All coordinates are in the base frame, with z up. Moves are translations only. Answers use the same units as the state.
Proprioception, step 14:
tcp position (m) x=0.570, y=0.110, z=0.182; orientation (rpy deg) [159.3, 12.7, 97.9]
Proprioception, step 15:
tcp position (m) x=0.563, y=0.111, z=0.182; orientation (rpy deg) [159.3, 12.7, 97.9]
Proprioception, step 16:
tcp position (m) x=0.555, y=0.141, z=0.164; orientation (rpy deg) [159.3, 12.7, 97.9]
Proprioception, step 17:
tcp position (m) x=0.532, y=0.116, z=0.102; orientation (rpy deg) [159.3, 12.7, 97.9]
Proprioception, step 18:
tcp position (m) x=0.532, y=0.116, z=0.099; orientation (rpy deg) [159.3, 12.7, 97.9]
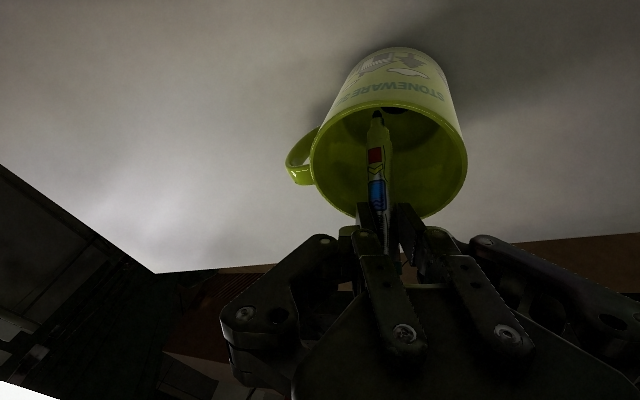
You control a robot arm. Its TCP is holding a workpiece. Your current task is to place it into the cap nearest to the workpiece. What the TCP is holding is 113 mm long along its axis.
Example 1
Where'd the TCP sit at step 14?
x=0.570, y=0.110, z=0.182
